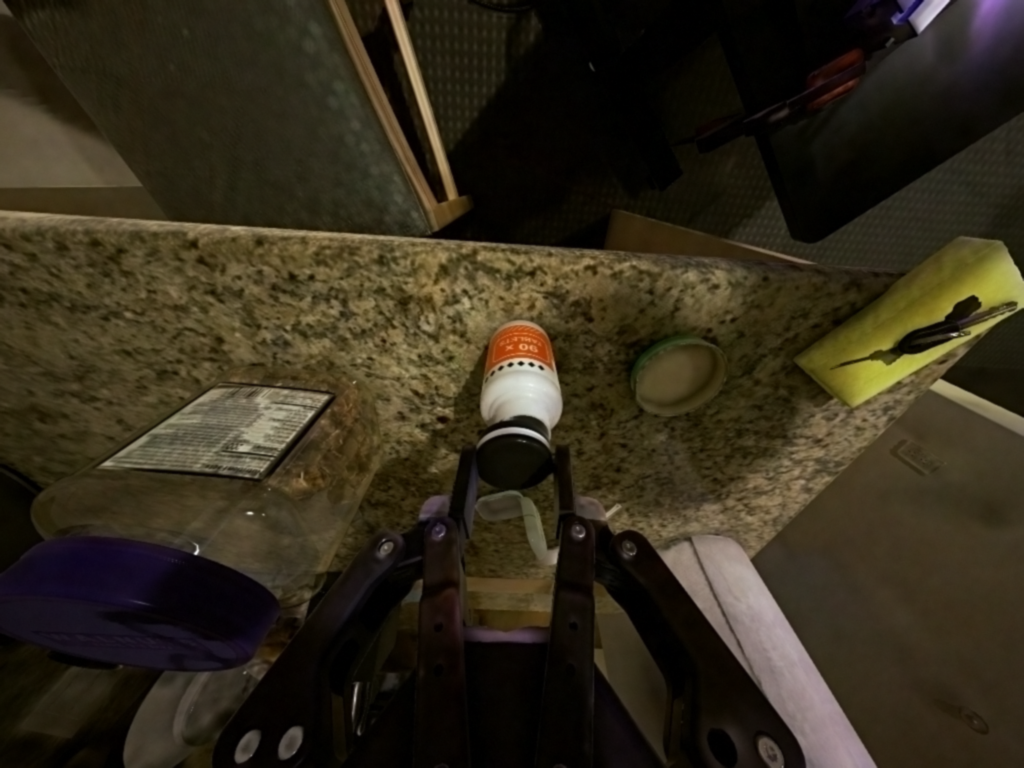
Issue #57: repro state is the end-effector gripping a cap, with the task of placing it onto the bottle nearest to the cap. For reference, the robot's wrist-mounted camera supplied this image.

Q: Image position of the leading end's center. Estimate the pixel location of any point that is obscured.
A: (513, 447)
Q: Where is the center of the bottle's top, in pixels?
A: (521, 435)
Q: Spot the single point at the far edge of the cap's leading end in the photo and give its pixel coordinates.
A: (513, 471)
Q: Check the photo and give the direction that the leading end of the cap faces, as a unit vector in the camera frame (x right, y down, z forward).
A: [0.00, -0.58, 0.82]
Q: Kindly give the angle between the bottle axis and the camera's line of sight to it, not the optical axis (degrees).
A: 44 deg
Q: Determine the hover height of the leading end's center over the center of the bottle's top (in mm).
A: 3.3 mm
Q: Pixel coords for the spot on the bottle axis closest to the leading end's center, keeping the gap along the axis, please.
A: (522, 440)
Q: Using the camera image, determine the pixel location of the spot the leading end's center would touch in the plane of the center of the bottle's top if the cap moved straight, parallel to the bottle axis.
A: (513, 442)
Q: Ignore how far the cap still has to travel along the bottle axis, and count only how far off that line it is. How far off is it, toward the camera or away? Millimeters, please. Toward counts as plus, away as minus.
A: -5.2 mm
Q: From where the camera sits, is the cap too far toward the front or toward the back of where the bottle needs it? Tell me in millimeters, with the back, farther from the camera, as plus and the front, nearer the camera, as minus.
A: +5.2 mm
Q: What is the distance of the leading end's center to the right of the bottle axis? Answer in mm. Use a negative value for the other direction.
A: -4.7
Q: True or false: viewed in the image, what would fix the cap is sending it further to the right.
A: True
